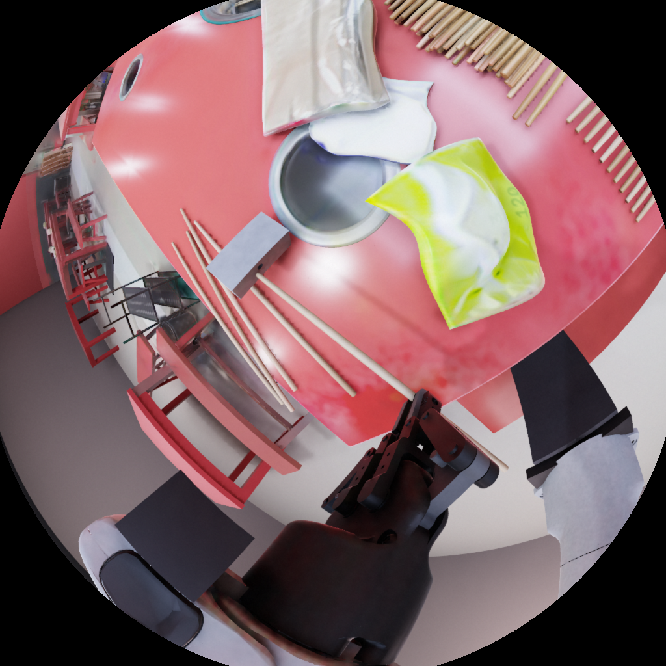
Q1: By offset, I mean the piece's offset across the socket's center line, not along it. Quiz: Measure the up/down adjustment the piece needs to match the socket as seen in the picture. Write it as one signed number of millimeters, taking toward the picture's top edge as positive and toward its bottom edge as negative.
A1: +6.7 mm
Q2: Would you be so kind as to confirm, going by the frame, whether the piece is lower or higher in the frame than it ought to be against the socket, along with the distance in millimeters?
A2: Lower, 6.7 mm
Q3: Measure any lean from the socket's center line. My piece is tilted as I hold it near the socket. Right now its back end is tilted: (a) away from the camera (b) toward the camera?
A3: b
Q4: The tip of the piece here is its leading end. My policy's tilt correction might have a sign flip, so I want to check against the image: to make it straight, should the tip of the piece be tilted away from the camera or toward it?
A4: The tip should be tilted toward the camera.
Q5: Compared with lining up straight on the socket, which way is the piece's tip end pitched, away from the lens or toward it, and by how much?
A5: Away from the lens, 5°
